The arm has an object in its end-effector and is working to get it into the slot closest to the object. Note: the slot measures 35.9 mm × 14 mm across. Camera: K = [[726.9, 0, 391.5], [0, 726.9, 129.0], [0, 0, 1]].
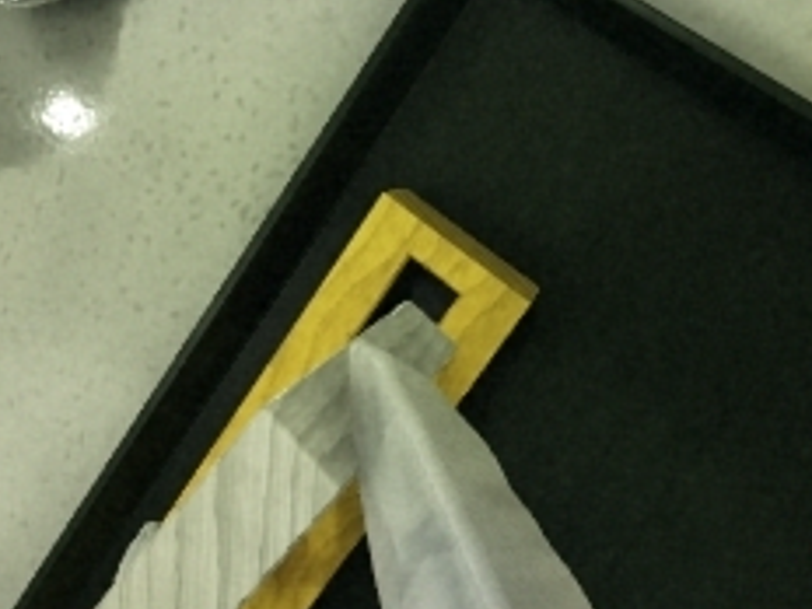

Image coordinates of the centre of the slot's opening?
(390, 338)
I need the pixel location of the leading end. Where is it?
(375, 389)
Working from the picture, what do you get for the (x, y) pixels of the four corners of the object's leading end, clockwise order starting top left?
(409, 297), (460, 345), (342, 479), (296, 431)
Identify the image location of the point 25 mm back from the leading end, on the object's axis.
(321, 444)
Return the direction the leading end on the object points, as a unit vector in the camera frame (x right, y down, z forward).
[0.30, 0.02, 0.95]
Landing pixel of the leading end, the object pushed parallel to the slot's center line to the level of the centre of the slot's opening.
(421, 344)
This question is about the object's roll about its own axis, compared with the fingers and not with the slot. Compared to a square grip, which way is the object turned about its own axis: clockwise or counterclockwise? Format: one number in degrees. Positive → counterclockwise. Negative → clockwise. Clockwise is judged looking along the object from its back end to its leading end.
12
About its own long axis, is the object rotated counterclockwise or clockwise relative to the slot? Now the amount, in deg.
5° clockwise
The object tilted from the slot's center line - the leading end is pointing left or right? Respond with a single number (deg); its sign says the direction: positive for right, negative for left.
0
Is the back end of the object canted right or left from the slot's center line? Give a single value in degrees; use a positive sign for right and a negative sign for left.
0
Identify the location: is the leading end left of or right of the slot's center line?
right
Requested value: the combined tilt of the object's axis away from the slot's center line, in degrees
0
